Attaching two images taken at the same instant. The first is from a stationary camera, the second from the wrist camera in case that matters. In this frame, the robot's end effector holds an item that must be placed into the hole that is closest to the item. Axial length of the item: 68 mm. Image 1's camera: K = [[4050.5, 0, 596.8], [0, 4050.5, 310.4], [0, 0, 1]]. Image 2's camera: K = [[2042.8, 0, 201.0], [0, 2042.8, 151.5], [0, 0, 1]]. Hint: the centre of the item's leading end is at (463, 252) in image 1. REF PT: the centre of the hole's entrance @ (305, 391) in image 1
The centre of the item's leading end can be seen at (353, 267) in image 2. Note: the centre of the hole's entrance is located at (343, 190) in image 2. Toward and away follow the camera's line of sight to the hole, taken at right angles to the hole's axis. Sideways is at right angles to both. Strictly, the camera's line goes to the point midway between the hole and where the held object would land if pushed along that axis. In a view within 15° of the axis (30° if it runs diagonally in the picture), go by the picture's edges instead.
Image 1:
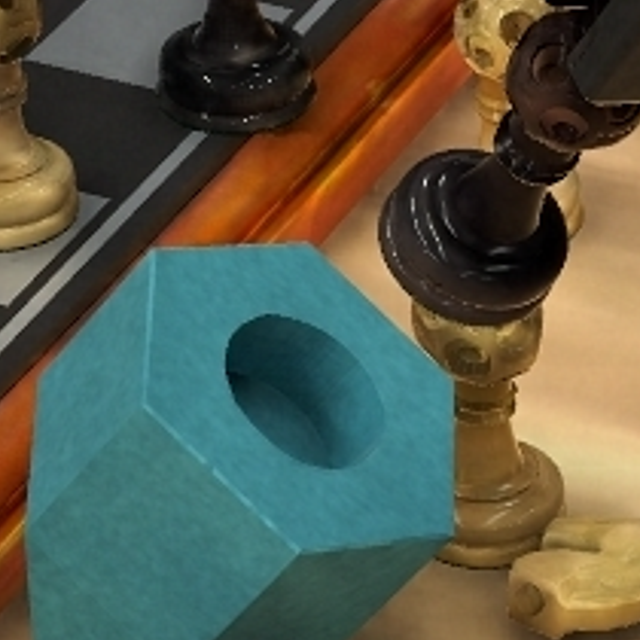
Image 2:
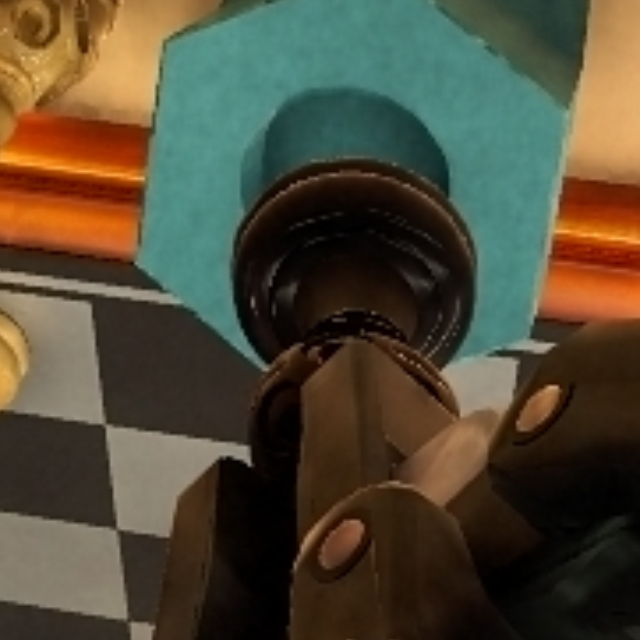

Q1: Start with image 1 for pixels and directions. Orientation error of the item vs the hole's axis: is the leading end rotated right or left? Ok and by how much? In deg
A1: 7° right

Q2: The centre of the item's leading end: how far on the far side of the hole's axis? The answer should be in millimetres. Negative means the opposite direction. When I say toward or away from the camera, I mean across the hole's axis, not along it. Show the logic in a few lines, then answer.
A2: Image 1: leading end at (463, 252), hole at (305, 391)
Image 2: leading end at (353, 267), hole at (343, 190)
Let g be the gap along the axis, d the offset away from image 1's camera, and s the offset to the right in image 1
s ≈ 2.8 mm
In image 1 it looks 31.1 mm out along the axis: 0.77 g + 0.64 d = 31.1
In image 2 it looks 6.3 mm across the axis (right is positive): -0.88 d - 0.47 s = 6.3
Solving: g = 47.6 mm, d = -8.7 mm
Final answer: -8.7

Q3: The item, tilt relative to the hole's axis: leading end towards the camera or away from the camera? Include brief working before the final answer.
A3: If it were straight, the item would be seen about 53° from end-on
It's seen about 43° from end-on
Its back end leans 53 - 43 = 10° towards the camera, so its leading end points away from the camera
Final answer: away

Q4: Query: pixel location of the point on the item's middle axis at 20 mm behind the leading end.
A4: (515, 173)

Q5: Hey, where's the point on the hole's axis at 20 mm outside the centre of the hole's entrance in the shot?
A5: (374, 318)

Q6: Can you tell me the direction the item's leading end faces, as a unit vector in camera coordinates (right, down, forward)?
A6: [-0.40, 0.56, 0.73]

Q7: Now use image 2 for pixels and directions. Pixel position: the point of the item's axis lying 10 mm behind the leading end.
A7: (353, 303)

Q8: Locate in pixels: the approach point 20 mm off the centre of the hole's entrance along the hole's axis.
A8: (318, 222)

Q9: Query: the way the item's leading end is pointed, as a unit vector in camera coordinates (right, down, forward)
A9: [0.07, -0.34, 0.94]

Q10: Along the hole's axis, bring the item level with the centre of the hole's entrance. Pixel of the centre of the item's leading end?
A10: (408, 182)

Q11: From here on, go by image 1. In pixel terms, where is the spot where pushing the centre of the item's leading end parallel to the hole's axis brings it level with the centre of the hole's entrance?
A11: (293, 429)
